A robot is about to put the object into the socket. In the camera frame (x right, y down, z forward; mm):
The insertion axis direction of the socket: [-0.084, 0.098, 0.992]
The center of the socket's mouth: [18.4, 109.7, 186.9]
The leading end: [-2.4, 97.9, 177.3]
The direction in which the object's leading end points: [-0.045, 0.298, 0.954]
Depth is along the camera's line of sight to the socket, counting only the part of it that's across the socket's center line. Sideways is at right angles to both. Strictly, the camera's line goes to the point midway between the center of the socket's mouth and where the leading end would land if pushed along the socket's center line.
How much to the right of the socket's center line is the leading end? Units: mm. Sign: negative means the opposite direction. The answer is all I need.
-17.9
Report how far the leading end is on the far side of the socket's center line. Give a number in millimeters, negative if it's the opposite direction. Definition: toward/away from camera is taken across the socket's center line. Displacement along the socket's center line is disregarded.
-16.3
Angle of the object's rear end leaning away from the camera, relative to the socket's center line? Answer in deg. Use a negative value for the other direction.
-12
